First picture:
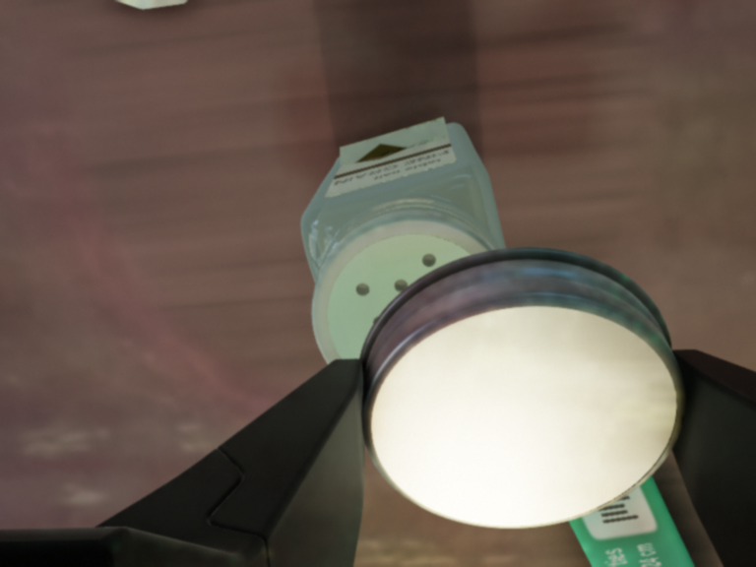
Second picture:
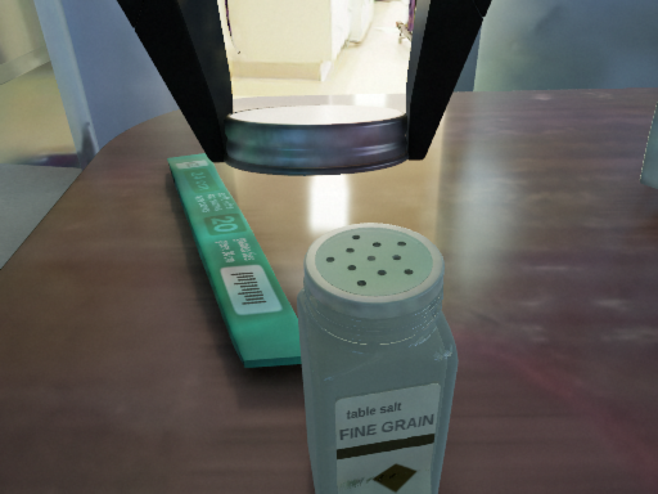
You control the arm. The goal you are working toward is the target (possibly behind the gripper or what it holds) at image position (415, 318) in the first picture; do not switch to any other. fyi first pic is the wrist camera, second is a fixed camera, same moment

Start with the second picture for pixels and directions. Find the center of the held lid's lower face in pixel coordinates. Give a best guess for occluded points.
[317, 157]

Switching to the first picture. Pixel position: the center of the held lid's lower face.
[511, 376]

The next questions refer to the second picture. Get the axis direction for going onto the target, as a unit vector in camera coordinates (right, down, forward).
[0.02, 0.83, 0.55]

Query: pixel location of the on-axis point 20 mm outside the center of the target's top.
[374, 194]

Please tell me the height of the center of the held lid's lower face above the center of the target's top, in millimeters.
31.9 mm

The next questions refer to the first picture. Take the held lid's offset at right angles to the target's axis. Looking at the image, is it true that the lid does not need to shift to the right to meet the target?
Yes

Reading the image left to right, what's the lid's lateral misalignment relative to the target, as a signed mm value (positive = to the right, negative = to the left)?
+14.4 mm

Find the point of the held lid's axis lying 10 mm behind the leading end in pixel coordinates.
[520, 425]

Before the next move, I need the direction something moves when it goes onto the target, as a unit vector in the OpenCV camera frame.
[0.05, -0.33, 0.94]

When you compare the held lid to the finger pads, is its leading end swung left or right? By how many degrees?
right, 1°

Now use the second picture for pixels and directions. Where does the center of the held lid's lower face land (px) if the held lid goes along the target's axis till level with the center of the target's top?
[321, 264]

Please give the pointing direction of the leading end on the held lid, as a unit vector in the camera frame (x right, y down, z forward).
[0.01, 0.94, 0.33]

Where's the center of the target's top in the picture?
[372, 258]

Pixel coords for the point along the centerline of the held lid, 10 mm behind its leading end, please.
[316, 115]

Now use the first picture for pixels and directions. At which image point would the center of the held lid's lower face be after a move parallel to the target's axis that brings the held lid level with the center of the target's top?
[490, 299]

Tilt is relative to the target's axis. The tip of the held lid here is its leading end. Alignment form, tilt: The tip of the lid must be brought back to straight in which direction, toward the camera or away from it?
The tip must be brought back 14° away from the camera.

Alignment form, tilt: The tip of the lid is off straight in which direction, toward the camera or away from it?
The tip is off straight by 14° toward the camera.

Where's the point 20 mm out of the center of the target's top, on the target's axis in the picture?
[415, 364]

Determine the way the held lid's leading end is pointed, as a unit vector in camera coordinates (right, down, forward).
[0.03, -0.56, 0.83]

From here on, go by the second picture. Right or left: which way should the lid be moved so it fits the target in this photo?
right

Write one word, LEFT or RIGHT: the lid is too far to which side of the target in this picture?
LEFT
